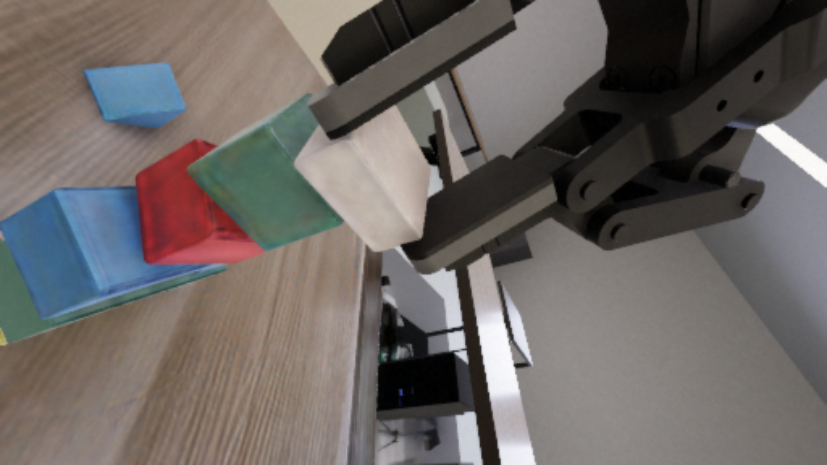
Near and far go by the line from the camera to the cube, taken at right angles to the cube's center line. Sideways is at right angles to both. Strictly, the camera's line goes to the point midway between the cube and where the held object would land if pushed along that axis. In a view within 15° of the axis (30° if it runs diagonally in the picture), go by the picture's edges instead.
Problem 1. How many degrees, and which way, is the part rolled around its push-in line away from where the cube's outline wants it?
8° counterclockwise.

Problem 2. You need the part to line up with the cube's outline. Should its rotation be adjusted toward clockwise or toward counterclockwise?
It should be adjusted toward clockwise.

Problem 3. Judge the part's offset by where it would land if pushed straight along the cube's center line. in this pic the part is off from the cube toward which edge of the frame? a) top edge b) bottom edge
b

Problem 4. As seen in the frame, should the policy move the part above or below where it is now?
Above

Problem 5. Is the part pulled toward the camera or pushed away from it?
pulled

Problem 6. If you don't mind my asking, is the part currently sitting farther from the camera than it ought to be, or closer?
closer

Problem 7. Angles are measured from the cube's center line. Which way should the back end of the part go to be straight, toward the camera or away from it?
Away from the camera, by 6°.

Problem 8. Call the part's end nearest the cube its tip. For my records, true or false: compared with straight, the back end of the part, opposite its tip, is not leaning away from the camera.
True

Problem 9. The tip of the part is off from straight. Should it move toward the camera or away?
toward

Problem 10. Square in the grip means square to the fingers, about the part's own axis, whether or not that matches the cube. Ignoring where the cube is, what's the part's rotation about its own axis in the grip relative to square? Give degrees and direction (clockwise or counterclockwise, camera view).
8° counterclockwise

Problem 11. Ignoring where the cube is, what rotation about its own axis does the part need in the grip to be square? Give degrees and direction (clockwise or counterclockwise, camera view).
8° clockwise

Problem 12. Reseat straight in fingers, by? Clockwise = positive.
+8°
